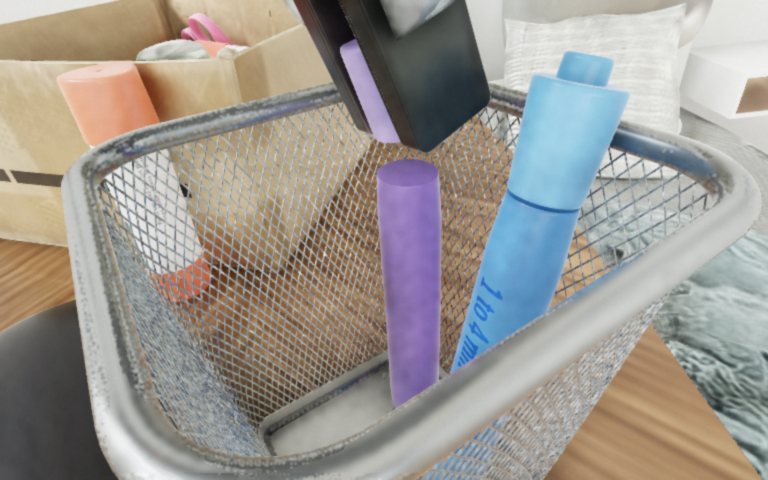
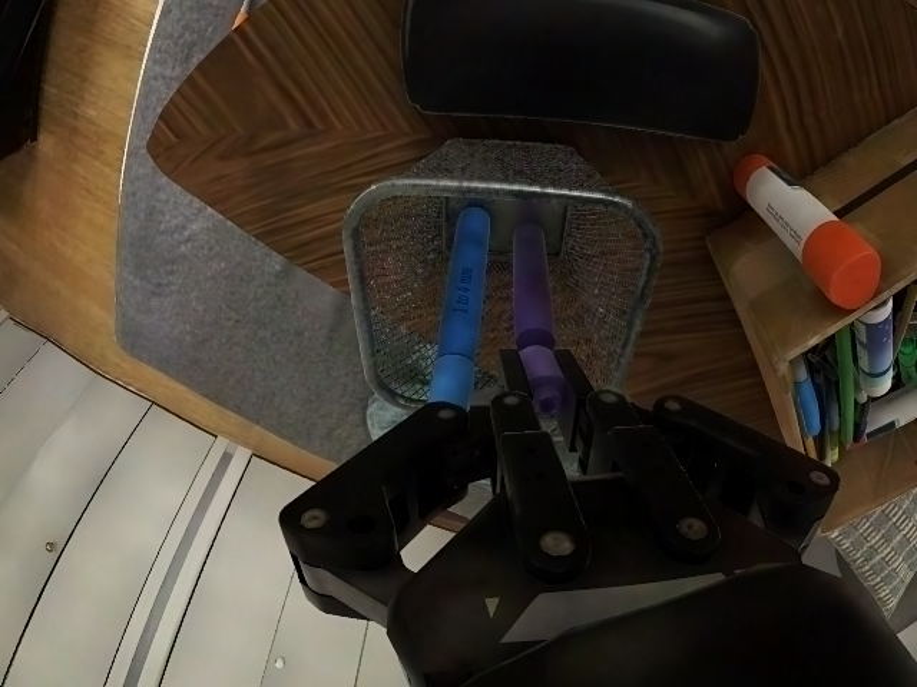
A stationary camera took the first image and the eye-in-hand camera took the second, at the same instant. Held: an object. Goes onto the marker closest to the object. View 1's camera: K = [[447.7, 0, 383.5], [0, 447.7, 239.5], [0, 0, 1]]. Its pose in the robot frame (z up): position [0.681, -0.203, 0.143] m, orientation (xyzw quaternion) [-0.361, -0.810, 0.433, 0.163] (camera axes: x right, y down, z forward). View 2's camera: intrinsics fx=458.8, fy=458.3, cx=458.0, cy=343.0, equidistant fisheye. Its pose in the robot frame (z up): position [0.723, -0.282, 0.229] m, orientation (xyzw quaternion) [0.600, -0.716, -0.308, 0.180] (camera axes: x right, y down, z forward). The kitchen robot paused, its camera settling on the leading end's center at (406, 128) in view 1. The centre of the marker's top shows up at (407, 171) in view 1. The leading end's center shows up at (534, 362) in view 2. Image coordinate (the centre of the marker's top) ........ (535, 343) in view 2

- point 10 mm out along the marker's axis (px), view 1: (406, 133)
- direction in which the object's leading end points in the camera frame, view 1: [0.29, 0.79, 0.54]
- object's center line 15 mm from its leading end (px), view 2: (541, 385)
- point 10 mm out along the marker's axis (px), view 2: (535, 360)
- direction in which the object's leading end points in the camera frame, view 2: [-0.03, -0.50, 0.86]
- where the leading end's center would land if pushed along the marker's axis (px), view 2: (534, 342)
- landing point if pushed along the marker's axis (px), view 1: (407, 172)
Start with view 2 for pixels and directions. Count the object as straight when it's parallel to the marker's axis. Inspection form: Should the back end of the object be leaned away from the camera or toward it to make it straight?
The back end should be leaned 10.4° away from the camera.
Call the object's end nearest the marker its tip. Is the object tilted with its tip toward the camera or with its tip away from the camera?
It's tilted 10.4° with its tip away from the camera.
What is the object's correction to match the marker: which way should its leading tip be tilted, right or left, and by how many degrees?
Right, 9.3 degrees
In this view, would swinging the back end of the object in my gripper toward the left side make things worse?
No
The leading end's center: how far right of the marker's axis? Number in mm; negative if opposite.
-0.5
